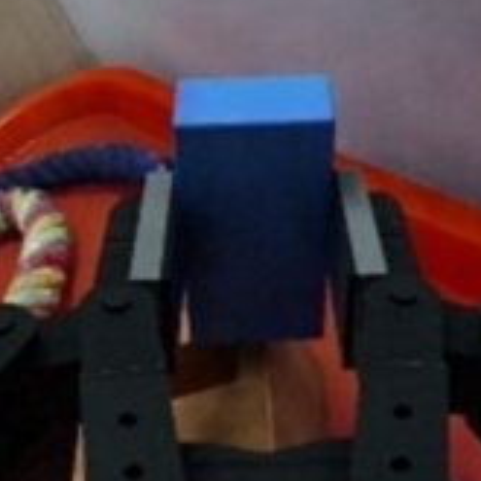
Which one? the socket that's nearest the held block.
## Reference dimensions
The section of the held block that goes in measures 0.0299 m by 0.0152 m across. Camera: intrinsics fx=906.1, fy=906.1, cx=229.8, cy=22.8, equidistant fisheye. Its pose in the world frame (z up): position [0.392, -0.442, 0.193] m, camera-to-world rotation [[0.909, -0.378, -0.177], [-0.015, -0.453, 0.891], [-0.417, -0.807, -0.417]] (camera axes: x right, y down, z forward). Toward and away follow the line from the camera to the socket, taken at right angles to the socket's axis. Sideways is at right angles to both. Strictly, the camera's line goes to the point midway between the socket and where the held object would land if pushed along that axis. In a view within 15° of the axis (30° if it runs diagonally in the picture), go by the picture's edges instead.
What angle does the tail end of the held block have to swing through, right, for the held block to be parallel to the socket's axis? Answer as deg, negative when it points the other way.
-19
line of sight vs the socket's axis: 48°
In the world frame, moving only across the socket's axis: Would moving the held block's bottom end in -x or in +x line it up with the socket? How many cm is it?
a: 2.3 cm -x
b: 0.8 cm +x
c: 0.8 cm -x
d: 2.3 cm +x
a
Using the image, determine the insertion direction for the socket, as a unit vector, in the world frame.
[0.00, 0.00, -1.00]
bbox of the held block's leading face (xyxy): [189, 292, 325, 344]
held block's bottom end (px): (257, 318)
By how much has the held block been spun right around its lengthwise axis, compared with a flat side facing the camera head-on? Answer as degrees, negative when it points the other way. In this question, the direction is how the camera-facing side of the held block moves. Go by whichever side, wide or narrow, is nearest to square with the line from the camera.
0
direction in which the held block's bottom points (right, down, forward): [0.04, 0.87, 0.49]
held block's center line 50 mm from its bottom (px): (251, 142)
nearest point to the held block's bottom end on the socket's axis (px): (164, 356)
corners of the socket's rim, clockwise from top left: (120, 362), (237, 326), (238, 380), (114, 415)
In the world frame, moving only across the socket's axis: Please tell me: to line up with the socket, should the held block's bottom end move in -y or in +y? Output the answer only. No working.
-y
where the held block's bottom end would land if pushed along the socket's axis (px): (267, 334)
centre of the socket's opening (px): (176, 371)
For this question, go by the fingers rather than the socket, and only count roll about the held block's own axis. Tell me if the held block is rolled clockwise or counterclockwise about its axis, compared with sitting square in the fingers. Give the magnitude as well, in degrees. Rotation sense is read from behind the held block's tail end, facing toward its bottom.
0°
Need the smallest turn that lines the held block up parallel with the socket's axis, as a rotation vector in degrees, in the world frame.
[-2, -22, 0]
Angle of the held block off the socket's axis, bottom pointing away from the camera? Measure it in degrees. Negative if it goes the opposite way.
12
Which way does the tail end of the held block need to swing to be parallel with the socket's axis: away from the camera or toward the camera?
away
